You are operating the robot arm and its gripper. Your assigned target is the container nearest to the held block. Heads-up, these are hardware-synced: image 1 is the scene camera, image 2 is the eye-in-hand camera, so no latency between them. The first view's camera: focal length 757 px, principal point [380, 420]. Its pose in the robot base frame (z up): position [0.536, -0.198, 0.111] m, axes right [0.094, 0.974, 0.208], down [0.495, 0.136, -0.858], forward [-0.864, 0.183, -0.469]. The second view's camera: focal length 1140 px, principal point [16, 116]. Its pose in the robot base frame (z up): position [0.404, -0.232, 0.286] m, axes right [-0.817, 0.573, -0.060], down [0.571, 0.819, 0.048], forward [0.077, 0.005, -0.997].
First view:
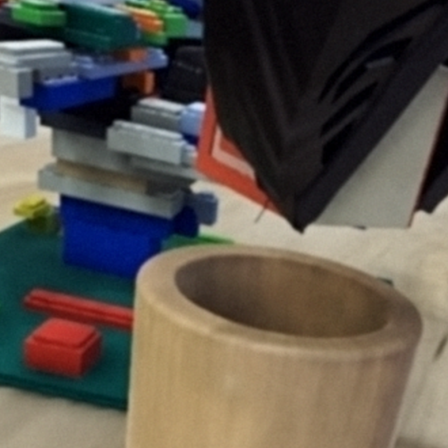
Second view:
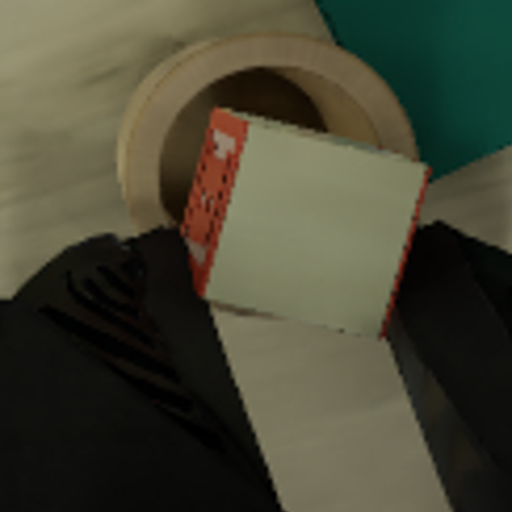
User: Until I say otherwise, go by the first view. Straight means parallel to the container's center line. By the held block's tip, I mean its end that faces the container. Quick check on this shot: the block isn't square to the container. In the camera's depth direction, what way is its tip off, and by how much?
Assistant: Toward the camera, 2°
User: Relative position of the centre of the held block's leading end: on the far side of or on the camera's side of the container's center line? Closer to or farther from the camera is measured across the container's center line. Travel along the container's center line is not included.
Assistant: Camera's side
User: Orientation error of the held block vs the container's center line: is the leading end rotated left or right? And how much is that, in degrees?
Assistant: Left, 4 deg
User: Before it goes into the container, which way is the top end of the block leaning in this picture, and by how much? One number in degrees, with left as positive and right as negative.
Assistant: -4°
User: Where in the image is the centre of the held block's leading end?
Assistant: [304, 200]
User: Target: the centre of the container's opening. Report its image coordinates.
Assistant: [286, 290]
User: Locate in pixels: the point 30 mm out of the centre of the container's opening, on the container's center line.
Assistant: [310, 139]
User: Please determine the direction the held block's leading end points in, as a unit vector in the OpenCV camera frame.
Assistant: [-0.28, 0.86, 0.43]
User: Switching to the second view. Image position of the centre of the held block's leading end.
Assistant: [273, 201]
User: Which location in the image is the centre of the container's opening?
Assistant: [271, 176]
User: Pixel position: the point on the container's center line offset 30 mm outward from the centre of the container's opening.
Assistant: [299, 193]
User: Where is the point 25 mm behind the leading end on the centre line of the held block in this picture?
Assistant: [308, 227]
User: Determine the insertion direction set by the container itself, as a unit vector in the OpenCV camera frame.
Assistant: [0.06, -0.05, 1.00]
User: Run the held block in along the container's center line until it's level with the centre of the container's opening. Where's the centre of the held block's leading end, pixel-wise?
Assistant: [257, 189]
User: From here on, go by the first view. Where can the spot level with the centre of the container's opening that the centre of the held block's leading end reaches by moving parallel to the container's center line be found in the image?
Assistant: [289, 297]
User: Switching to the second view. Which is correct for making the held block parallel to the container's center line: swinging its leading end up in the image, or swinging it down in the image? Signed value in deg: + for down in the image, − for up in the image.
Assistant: 3
